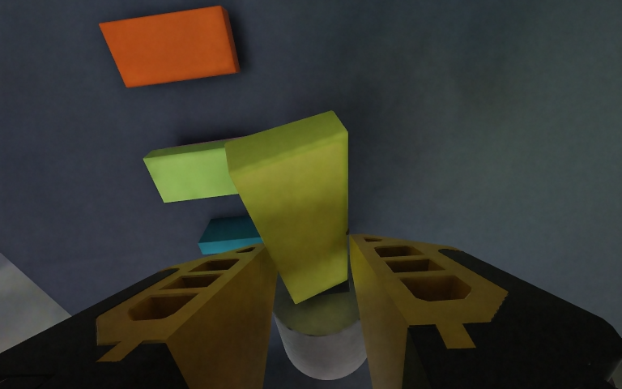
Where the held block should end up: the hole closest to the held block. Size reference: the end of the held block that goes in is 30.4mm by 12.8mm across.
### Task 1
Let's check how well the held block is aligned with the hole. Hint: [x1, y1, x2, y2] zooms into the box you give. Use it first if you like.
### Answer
[140, 19, 510, 389]
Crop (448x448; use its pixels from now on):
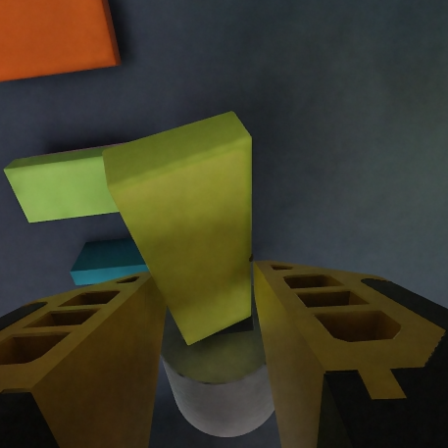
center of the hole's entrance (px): [217, 321]
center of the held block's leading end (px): [216, 318]
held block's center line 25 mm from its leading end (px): [210, 293]
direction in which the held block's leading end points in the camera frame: [0.11, 0.64, 0.76]
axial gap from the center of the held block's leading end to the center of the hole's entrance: 7.4 mm
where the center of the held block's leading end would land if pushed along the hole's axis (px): [217, 329]

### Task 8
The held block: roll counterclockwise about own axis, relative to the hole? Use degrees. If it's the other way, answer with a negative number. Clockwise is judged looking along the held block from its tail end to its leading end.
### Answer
18

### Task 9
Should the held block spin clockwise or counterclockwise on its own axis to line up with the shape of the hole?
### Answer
clockwise

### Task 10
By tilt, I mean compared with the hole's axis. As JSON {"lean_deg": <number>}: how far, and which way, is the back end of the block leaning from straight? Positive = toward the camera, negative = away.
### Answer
{"lean_deg": 19}

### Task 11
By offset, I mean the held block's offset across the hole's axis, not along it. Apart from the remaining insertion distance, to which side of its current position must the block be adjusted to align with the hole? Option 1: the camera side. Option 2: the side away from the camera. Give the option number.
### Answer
2

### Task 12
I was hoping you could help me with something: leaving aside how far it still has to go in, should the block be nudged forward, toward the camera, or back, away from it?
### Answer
back

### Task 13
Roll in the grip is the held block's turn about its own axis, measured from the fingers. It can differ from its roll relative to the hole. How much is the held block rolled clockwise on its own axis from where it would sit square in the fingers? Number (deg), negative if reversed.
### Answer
-20
